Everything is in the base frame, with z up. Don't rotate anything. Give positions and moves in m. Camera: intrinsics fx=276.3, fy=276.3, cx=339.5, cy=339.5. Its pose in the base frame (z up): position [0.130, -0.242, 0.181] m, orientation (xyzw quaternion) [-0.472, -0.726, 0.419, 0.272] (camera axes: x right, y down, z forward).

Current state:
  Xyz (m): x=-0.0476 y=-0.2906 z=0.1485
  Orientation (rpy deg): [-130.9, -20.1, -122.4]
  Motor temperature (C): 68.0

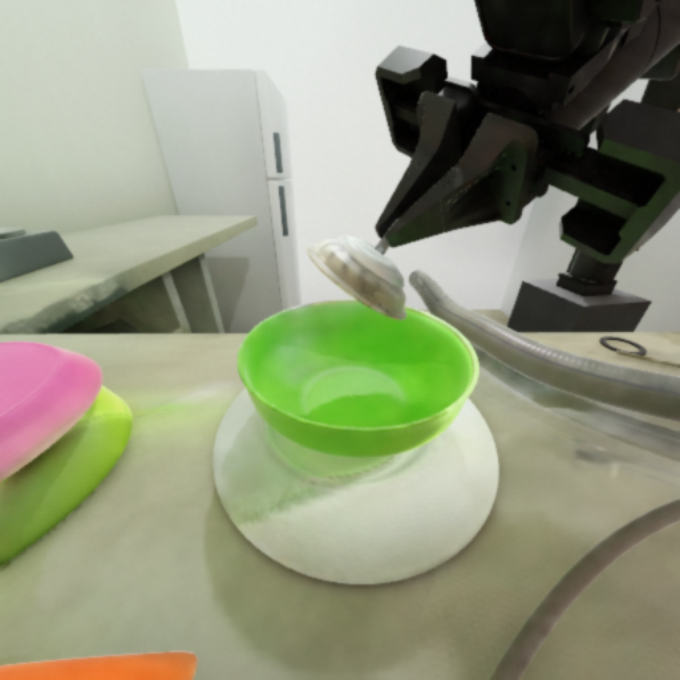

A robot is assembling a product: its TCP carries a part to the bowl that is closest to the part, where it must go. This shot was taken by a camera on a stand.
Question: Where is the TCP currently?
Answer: x=-0.0476 y=-0.2906 z=0.1485
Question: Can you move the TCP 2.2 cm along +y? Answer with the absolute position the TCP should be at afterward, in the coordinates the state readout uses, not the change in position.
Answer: x=-0.0476 y=-0.2686 z=0.1485
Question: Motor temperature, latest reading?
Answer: 68.0 C
